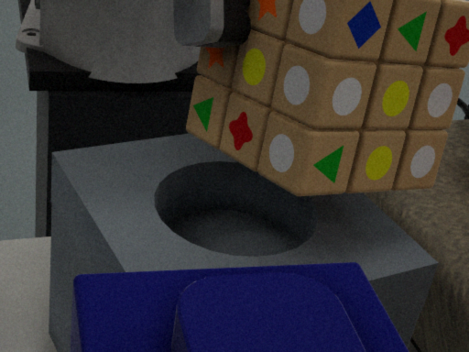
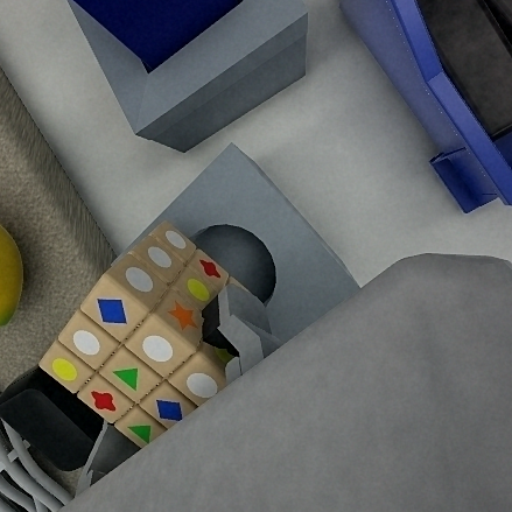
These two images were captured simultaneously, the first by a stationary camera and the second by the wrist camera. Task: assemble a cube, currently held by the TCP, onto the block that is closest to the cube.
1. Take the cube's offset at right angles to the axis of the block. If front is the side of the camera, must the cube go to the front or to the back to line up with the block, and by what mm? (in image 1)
To the front, 6.5 mm.

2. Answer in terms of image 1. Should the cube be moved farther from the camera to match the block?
No

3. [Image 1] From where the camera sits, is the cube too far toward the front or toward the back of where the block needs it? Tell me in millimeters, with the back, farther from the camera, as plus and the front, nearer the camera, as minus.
+6.5 mm

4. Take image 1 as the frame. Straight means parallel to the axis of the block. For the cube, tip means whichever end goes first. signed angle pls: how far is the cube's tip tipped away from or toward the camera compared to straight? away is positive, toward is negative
-14°

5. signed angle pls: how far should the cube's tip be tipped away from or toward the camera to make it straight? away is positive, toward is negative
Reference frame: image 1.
+14°

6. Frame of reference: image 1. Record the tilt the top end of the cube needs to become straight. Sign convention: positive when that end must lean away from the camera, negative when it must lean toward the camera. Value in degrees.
-14°

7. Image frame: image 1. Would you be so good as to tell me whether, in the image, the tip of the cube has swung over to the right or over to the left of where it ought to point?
It has swung 2° over to the left.

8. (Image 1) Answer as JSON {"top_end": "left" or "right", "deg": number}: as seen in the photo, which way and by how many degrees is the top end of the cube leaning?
{"top_end": "right", "deg": 2}

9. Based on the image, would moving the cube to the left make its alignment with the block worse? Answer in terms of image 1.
No

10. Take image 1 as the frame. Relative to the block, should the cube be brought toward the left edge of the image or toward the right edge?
It should be brought toward the left edge.

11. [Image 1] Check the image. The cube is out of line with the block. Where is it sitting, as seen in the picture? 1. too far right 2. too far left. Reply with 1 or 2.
1
